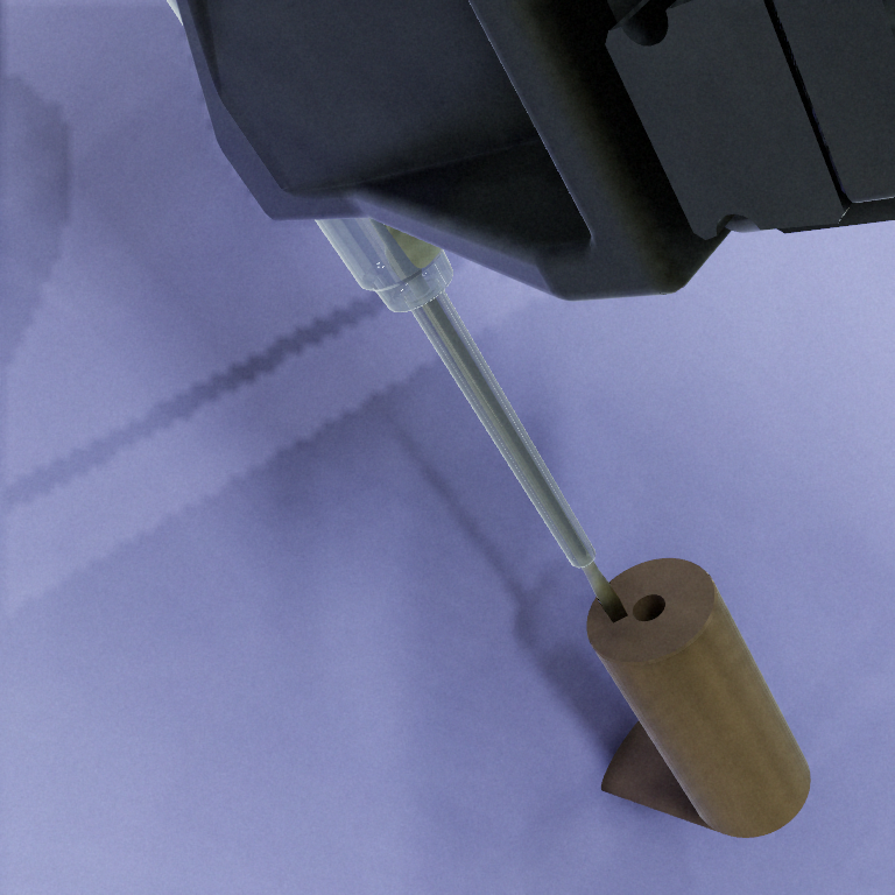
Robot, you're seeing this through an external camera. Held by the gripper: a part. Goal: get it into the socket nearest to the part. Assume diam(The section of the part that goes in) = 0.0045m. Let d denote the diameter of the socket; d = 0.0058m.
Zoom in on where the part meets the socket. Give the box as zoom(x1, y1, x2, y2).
zoom(480, 490, 710, 720)
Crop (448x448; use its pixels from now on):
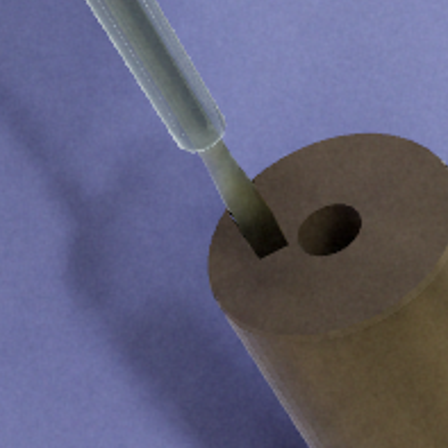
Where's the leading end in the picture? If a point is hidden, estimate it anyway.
[273, 250]
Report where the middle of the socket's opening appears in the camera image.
[329, 229]
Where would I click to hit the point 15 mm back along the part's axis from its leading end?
[199, 129]
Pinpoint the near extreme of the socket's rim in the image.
[341, 250]
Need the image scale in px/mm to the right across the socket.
11.8
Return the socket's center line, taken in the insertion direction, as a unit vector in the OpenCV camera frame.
[0.48, 0.74, 0.48]
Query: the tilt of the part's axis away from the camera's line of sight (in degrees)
48
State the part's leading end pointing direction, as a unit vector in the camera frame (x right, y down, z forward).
[0.48, 0.74, 0.48]
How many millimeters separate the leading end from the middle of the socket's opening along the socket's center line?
2 mm
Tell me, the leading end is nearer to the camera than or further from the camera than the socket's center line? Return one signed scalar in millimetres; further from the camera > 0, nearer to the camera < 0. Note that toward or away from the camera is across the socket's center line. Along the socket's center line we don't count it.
-1
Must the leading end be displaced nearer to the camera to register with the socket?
no
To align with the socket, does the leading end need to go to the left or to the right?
right
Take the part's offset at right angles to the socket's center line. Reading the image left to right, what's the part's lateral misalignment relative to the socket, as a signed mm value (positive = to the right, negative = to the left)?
-5 mm
